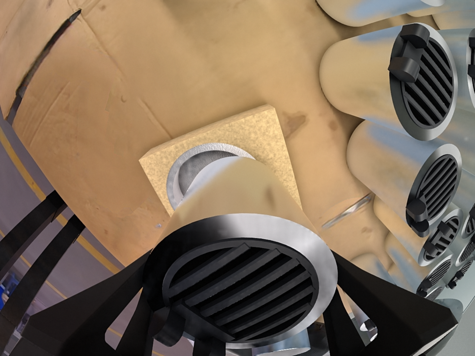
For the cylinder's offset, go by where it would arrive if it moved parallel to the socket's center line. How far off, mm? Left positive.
-18.2 mm
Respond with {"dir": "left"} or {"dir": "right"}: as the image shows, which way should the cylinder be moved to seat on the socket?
{"dir": "left"}
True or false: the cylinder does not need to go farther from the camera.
False
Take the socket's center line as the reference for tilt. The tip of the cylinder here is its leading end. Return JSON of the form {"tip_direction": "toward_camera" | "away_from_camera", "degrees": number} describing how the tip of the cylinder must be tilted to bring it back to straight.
{"tip_direction": "toward_camera", "degrees": 10}
